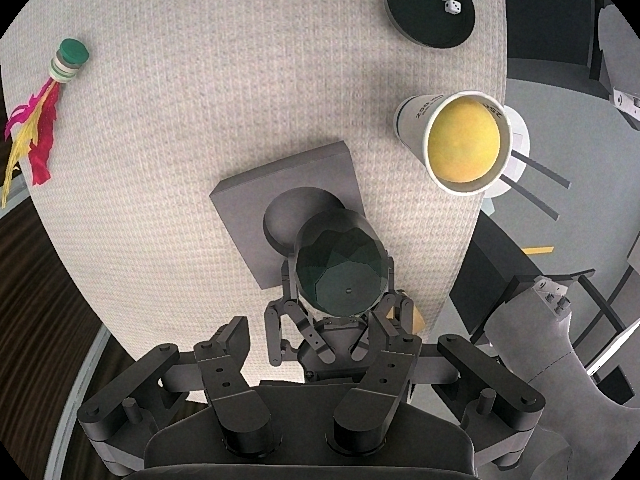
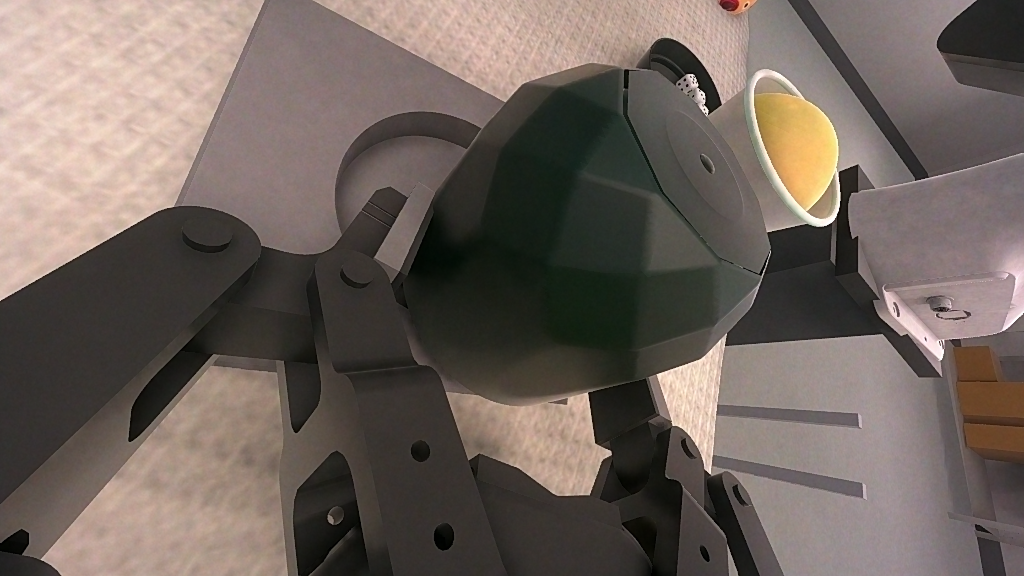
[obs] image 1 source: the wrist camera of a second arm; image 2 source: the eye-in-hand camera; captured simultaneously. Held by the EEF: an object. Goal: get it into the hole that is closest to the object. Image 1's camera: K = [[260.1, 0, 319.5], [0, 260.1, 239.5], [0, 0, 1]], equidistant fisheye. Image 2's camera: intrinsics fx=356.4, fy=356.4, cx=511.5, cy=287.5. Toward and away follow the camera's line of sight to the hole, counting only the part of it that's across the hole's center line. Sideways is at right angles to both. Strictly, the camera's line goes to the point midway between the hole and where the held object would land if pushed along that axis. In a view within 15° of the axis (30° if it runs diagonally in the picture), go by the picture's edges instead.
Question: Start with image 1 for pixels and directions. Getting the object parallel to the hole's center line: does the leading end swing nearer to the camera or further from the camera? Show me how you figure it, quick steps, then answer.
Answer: If it were straight, the object would be seen about 37° from end-on
It's seen about 26° from end-on
Its back end leans 37 - 26 = 11° nearer to the camera, so its leading end points further from the camera
So: Nearer

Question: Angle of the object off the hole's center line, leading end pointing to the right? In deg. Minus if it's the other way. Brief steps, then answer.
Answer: Leading end at (336, 248)
50 mm back along its center line: (344, 278)
If it were straight, that would be at (343, 288)
The difference has a component of 1.7 px to the right
At about 1.35 px/mm, that's 1.7 / 1.35 = 1.3 mm
Its back end leans asin(1.3 / 50) = 1° that way, so its leading end points to the left
So: -1

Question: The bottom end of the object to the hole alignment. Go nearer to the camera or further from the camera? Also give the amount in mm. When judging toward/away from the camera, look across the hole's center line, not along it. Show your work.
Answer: Image 1: leading end at (336, 248), hole at (306, 227)
Image 2: leading end at (514, 287), hole at (457, 212)
Let g be the gap along the axis, d the offset away from image 1's camera, and s the offset to the right in image 1
s ≈ 25.2 mm
In image 1 it looks 19.9 mm out along the axis: 0.52 g + 0.85 d - 0.09 s = 19.9
In image 2 it looks -5.2 mm out along the axis: 0.53 g - 0.81 d + 0.24 s = -5.2
Solving: g = 9.6 mm, d = 20.2 mm
So: Nearer, 20.2 mm
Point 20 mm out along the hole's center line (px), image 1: (306, 239)
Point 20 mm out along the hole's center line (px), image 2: (480, 186)
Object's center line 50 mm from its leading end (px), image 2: (636, 207)
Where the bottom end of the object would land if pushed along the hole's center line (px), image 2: (501, 292)
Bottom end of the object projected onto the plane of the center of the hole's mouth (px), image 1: (335, 242)

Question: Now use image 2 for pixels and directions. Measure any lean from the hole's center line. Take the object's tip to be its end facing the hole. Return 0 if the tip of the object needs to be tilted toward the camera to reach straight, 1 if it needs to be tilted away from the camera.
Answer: 1

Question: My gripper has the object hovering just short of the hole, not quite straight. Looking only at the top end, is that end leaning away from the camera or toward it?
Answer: Away from the camera.
